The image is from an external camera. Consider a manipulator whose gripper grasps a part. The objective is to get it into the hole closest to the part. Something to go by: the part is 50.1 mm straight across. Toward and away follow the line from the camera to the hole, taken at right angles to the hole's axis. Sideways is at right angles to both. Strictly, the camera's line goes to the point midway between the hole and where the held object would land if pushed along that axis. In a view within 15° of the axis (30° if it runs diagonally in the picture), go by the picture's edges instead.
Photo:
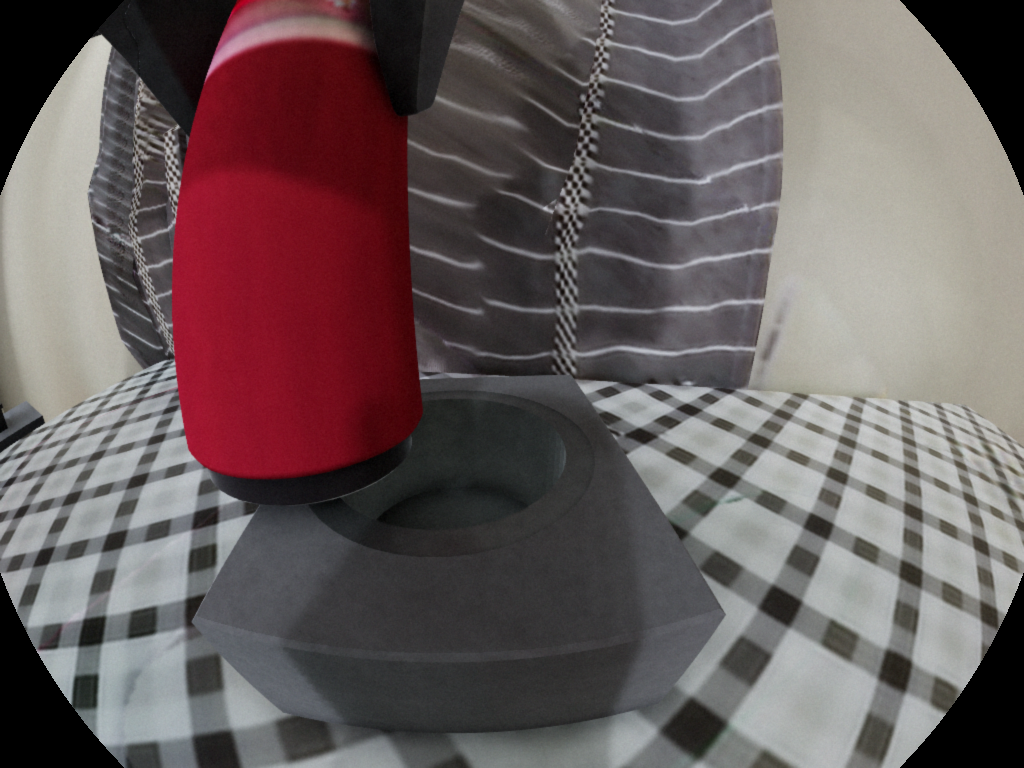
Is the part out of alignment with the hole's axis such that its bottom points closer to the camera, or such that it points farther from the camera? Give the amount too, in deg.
6° closer

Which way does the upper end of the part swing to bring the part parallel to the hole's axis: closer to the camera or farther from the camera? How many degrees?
6° closer

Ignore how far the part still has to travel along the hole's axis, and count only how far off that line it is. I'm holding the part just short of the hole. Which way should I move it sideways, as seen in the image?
Right.

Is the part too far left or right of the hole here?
left

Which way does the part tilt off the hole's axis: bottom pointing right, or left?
left

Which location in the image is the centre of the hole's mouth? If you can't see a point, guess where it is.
[445, 447]

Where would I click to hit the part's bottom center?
[309, 451]

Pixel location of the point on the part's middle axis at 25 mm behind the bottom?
[293, 331]

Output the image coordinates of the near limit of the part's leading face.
[299, 508]

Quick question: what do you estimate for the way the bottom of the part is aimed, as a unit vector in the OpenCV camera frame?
[-0.01, 0.97, 0.26]

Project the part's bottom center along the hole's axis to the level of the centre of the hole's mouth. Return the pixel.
[312, 464]

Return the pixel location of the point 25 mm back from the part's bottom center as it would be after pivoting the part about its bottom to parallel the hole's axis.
[284, 335]
